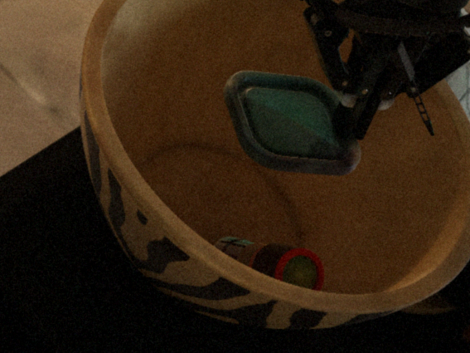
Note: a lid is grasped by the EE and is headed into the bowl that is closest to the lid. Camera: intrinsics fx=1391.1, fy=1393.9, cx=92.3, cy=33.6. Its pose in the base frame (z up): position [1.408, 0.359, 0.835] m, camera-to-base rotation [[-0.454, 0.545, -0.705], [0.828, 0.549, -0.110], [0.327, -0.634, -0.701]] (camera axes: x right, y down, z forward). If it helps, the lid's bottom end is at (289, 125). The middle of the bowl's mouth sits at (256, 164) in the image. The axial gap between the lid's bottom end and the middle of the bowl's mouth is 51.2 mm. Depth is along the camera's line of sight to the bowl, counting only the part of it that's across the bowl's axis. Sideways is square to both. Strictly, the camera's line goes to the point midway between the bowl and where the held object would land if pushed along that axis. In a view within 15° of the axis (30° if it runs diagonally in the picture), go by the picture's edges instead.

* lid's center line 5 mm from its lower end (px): (292, 120)
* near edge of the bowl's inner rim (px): (178, 271)
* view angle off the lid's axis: 52 degrees
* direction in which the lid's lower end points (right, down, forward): [-0.29, 0.73, 0.62]
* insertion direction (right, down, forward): [-0.33, 0.63, 0.70]
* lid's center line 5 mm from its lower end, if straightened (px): (292, 121)
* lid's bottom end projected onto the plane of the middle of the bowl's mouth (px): (260, 166)
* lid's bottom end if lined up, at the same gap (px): (285, 123)
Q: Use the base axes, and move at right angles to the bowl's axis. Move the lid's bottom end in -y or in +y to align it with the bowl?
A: -y
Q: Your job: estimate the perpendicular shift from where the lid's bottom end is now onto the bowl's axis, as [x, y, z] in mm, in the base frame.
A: [1.2, -3.2, 0.0]
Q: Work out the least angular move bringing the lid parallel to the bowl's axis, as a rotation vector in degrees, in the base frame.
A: [-5, 6, 0]
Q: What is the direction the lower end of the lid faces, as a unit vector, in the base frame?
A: [0.10, 0.09, -0.99]
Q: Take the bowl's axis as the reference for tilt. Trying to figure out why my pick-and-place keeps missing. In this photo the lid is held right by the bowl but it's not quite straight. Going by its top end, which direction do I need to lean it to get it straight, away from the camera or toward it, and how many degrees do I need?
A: Toward the camera, 5°
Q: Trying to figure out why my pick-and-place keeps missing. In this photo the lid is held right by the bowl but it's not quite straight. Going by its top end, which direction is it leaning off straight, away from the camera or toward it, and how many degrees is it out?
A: Away from the camera, 5°
